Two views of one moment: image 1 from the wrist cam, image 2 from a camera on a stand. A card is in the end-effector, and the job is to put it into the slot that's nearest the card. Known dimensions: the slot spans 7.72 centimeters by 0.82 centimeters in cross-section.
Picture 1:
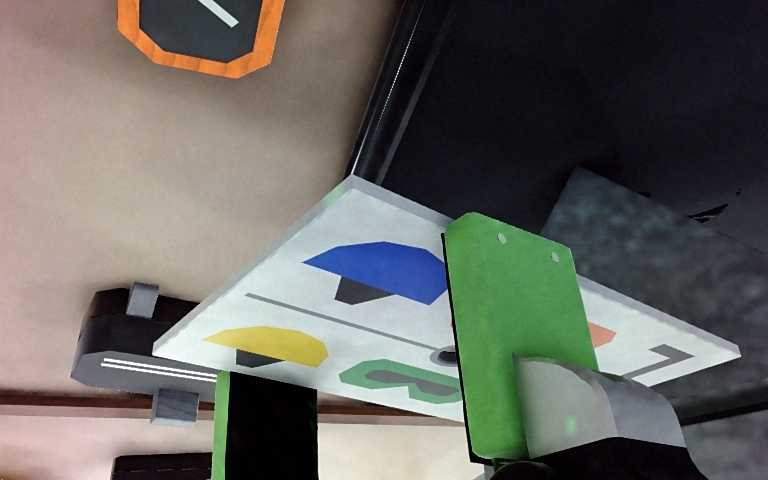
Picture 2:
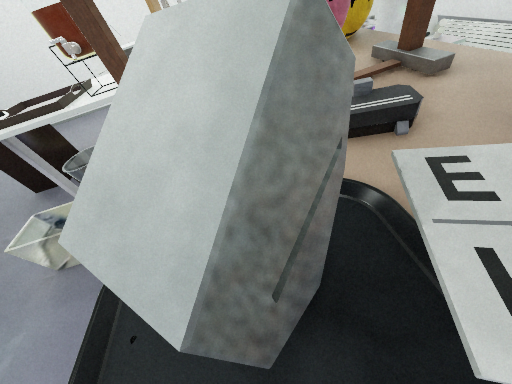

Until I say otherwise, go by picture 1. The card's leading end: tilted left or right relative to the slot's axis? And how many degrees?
17.6° right
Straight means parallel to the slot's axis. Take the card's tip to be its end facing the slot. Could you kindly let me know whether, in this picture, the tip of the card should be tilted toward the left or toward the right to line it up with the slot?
The tip should be tilted toward the left.
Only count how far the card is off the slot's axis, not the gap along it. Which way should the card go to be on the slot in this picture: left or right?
right
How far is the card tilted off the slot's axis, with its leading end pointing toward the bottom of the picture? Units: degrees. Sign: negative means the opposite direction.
-0.2
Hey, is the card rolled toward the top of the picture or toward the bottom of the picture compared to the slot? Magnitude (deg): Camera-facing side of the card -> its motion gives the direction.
0.9° down
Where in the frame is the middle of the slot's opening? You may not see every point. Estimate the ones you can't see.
(643, 419)
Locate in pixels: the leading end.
(607, 394)
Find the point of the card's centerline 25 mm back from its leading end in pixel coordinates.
(546, 376)
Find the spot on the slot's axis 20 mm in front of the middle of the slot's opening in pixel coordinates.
(623, 404)
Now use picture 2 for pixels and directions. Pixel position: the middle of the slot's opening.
(316, 201)
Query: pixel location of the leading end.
(418, 223)
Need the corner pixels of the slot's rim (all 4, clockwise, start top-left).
(342, 134), (341, 149), (276, 304), (271, 296)
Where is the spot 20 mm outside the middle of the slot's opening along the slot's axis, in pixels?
(375, 214)
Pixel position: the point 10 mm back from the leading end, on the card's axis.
(459, 224)
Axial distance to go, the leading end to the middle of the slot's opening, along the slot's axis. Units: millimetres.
31.7 mm
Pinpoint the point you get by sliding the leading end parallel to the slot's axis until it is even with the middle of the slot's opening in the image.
(317, 199)
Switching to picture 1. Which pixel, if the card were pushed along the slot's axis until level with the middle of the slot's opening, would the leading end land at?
(641, 419)
